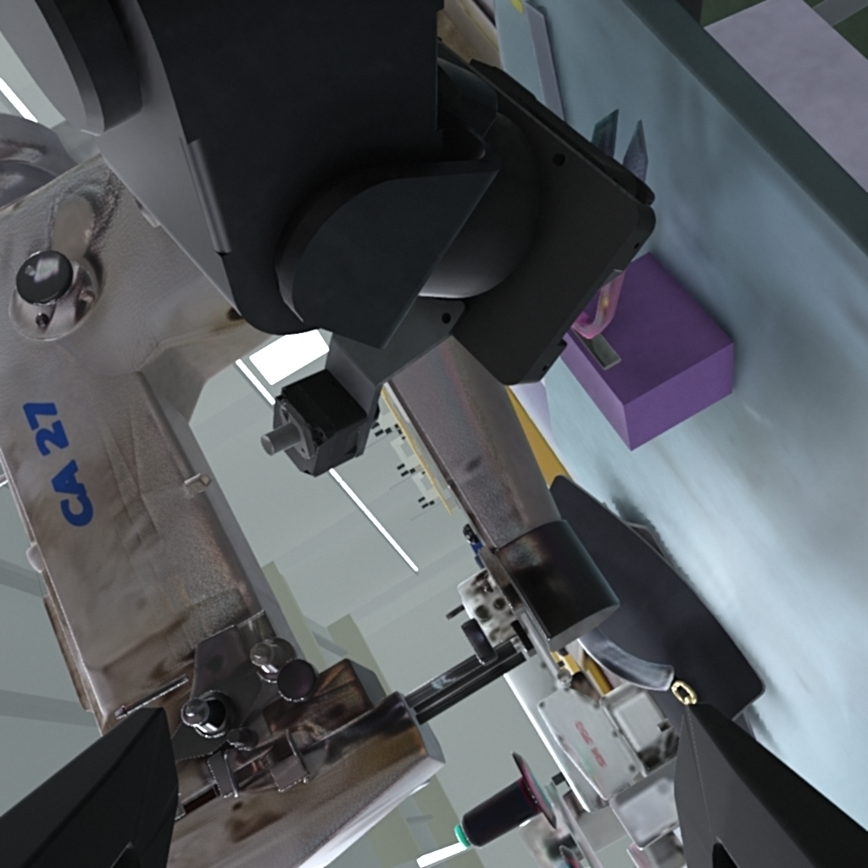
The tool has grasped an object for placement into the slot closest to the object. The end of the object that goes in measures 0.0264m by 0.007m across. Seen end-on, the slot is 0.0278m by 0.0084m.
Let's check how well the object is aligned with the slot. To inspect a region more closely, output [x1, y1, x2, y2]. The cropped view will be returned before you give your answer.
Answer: [520, 300, 650, 430]
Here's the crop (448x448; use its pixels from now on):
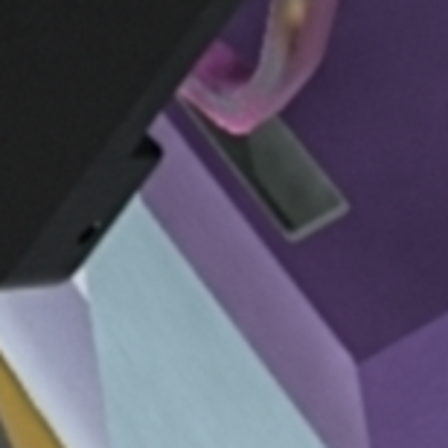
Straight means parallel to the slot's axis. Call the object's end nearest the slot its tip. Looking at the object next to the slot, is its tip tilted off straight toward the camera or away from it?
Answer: Its tip is tilted off toward the camera.
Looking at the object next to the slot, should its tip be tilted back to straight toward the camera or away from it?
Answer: Its tip should be tilted back away from the camera.
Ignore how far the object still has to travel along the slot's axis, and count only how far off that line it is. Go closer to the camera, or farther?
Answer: Farther.
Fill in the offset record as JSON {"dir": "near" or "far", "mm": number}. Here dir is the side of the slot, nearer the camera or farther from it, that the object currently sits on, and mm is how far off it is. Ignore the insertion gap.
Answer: {"dir": "near", "mm": 3.4}
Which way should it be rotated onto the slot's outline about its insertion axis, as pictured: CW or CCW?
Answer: CW
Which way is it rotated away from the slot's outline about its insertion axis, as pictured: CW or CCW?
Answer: CCW
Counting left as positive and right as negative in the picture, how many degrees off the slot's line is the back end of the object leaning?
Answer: -16°
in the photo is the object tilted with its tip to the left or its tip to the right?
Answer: left
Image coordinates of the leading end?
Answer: (213, 92)
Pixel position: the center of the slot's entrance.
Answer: (260, 148)
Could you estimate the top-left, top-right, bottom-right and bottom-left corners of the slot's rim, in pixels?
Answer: (179, 95), (233, 65), (343, 203), (288, 235)
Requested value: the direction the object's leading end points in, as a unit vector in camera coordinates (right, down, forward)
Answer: [-0.01, 0.60, 0.80]
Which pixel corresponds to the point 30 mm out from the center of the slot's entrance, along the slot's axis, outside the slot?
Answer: (233, 9)
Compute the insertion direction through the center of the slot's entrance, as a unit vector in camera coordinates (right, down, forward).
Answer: [0.26, 0.49, 0.83]
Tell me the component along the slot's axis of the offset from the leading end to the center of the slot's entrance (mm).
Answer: 18.8 mm
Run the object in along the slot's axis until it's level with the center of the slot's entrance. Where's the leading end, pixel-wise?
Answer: (231, 176)
